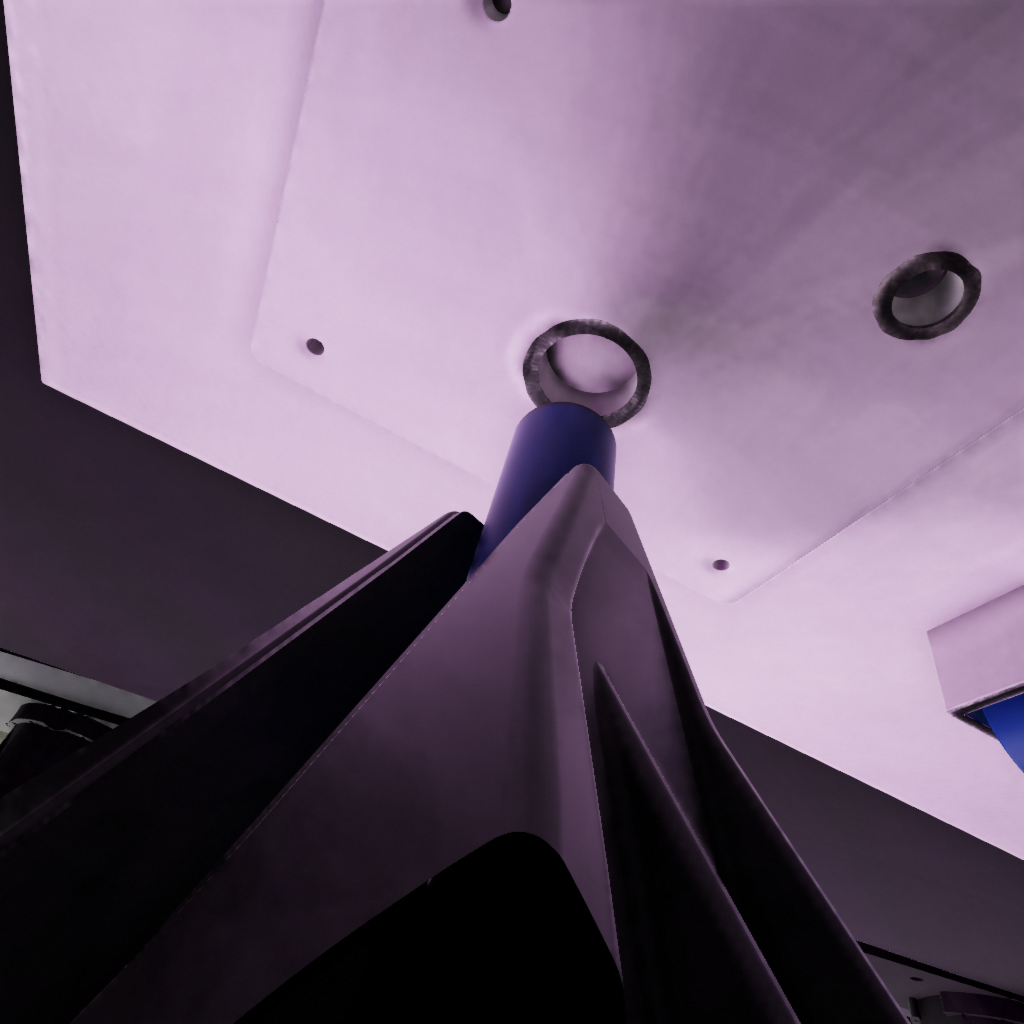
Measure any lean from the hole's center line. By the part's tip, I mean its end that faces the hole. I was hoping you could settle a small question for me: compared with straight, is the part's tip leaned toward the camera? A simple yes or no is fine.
No
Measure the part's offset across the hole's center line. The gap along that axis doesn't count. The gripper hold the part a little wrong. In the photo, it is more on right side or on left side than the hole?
Left side
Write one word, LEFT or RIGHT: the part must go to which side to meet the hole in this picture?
RIGHT
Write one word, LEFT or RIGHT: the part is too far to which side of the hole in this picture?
LEFT
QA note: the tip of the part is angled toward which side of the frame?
Left
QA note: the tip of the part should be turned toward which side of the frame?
Right
